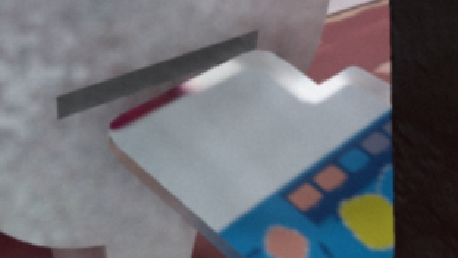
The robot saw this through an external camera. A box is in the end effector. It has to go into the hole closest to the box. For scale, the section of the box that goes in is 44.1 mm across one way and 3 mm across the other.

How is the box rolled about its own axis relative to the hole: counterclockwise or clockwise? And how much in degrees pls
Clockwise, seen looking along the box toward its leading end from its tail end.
Clockwise, 2.3°

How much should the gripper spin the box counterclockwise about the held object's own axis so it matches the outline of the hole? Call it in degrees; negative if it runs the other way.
2.3

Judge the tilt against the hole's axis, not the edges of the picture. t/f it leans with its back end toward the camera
false

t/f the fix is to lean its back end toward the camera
true

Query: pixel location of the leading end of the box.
(184, 87)

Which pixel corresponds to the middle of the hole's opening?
(165, 71)

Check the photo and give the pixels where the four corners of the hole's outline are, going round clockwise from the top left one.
(56, 96), (259, 29), (256, 50), (57, 119)

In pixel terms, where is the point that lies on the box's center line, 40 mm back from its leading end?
(348, 218)

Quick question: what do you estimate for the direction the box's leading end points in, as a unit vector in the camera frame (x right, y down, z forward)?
[-0.73, -0.62, 0.29]

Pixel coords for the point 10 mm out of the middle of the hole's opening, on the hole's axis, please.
(196, 99)

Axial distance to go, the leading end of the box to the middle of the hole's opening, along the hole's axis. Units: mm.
6.3 mm

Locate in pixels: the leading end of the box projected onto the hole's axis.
(184, 88)

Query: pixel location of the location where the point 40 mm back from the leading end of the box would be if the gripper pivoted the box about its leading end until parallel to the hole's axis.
(329, 216)

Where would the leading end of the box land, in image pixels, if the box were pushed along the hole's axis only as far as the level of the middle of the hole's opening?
(164, 70)

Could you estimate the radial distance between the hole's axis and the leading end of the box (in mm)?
0.3 mm
